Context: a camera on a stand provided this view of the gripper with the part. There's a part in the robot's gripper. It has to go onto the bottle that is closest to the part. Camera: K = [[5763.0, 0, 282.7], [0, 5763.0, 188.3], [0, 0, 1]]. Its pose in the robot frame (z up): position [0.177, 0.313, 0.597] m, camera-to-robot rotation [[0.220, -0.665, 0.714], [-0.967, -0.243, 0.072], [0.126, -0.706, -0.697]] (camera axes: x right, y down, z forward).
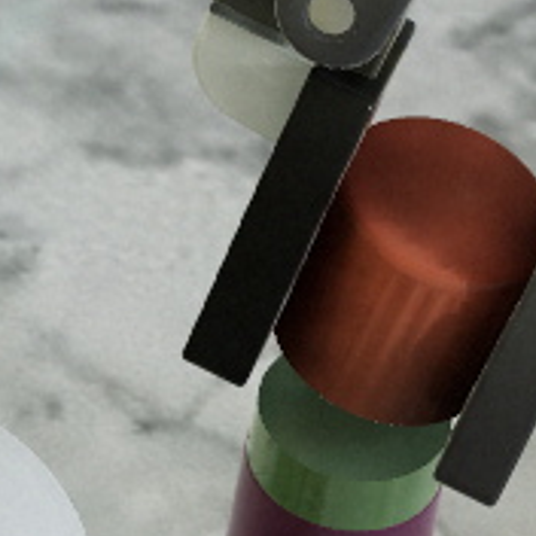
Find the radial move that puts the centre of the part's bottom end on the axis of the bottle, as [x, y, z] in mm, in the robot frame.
[-1.6, 1.1, 0.0]
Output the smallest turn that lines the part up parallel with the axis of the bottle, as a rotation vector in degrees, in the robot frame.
[-10, -1, 0]
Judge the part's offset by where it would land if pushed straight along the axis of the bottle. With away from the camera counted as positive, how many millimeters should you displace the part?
-1.5 mm
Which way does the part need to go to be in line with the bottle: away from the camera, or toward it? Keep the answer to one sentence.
It needs to go toward the camera.
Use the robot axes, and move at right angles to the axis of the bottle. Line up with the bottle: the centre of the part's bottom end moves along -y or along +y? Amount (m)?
+y, 0.0011 m
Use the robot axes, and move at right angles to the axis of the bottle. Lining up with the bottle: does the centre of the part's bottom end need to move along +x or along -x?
-x
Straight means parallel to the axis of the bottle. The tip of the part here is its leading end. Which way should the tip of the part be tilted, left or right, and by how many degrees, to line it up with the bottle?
Right, 10 degrees
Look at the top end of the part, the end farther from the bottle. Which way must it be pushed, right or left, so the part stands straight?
Left
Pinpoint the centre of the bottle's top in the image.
x=355, y=407
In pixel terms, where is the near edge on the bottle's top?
x=340, y=479
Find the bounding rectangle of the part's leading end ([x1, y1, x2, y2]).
[269, 250, 490, 428]
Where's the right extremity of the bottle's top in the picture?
x=453, y=427
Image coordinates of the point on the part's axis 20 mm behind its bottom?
x=442, y=210
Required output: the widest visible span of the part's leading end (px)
232 px
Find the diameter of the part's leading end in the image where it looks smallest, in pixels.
162 px
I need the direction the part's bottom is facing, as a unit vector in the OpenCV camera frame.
[-0.30, 0.66, 0.69]
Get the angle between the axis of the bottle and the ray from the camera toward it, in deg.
44°
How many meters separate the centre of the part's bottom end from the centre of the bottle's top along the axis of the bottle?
0.0092 m
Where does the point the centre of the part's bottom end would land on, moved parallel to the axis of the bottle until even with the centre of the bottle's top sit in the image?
x=368, y=399
